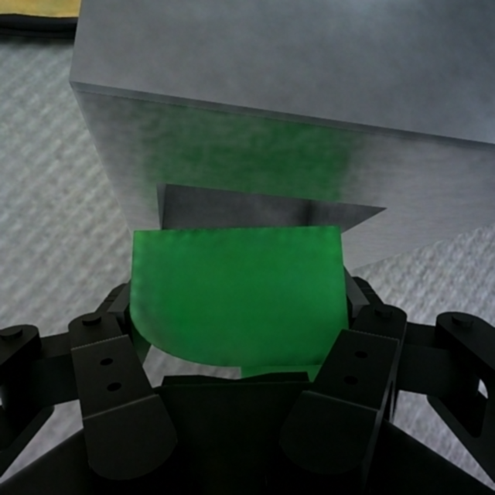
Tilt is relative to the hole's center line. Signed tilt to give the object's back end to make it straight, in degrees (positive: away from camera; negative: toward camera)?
+3°
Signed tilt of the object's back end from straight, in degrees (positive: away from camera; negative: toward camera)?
-3°
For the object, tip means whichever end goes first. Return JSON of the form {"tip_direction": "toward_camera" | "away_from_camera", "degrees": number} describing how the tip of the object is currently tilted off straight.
{"tip_direction": "away_from_camera", "degrees": 3}
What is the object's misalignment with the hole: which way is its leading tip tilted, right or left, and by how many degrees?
Left, 4 degrees
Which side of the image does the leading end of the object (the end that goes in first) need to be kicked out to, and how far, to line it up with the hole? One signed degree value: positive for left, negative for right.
-4°
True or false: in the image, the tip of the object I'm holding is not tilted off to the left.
False
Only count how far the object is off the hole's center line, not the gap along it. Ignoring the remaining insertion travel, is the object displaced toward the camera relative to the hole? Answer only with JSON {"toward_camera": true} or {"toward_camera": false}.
{"toward_camera": false}
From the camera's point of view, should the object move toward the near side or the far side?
Toward the near side.
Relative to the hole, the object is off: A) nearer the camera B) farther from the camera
B
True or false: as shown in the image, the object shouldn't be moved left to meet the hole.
True
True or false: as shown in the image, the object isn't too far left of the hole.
False
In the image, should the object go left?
No
